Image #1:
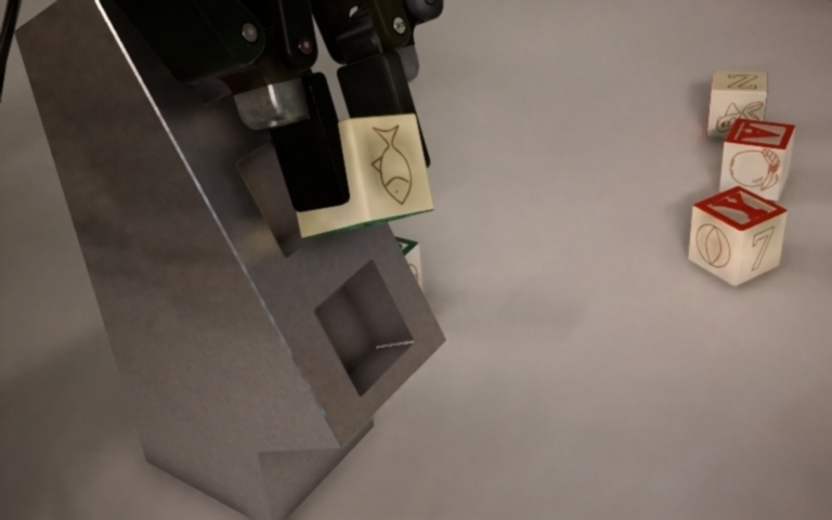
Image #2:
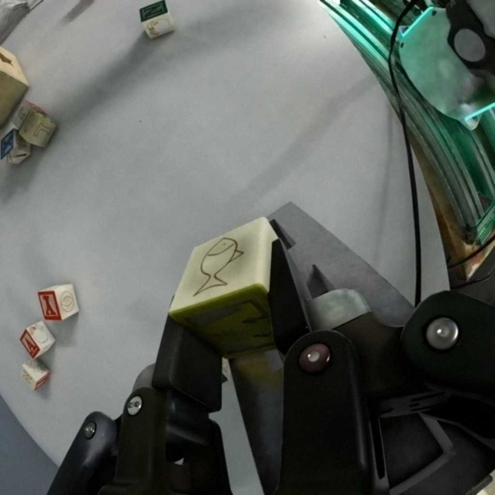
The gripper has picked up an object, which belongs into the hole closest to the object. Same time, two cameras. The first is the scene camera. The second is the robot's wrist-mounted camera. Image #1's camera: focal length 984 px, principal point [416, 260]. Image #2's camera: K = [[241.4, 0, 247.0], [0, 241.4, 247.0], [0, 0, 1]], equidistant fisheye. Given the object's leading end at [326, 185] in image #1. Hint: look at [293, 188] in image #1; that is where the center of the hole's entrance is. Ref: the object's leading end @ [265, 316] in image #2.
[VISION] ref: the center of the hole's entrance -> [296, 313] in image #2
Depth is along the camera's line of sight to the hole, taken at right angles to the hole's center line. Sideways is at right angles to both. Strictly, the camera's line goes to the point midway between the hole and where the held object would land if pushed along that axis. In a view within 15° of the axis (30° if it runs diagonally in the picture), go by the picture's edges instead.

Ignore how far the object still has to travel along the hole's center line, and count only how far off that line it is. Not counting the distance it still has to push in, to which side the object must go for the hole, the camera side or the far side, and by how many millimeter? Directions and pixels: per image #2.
To the camera side, 6 mm.
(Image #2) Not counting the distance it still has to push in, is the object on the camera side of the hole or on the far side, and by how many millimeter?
On the far side, 6 mm.
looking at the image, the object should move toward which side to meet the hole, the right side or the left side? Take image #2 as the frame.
the right side
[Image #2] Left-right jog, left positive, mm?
-10 mm
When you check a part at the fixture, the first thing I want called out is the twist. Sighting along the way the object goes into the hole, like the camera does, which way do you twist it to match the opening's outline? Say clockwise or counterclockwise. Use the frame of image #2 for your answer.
counterclockwise
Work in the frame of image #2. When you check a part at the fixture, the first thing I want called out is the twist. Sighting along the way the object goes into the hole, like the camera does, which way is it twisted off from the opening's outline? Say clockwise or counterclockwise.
clockwise
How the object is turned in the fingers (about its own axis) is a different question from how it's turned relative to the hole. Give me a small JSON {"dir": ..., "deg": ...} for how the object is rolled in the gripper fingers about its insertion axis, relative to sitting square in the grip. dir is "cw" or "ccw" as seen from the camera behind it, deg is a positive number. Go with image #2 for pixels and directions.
{"dir": "cw", "deg": 11}
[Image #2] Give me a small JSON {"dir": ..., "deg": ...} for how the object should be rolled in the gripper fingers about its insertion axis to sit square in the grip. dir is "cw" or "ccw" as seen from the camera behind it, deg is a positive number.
{"dir": "ccw", "deg": 11}
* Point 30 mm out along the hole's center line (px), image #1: [361, 165]
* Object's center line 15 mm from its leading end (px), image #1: [358, 176]
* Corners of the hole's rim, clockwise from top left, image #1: [233, 161], [301, 120], [348, 211], [285, 258]
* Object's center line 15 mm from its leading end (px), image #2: [244, 291]
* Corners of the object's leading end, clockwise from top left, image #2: [235, 296], [300, 274], [307, 344], [225, 360]
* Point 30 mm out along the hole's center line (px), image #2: [254, 254]
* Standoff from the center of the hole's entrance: 2 mm
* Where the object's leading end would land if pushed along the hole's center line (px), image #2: [267, 319]
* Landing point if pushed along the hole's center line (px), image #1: [321, 187]
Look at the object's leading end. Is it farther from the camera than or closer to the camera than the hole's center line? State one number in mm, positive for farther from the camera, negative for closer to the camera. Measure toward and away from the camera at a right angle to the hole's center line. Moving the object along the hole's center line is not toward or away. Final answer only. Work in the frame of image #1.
11
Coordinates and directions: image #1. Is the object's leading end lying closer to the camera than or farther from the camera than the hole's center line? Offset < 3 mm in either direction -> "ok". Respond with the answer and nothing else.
Farther
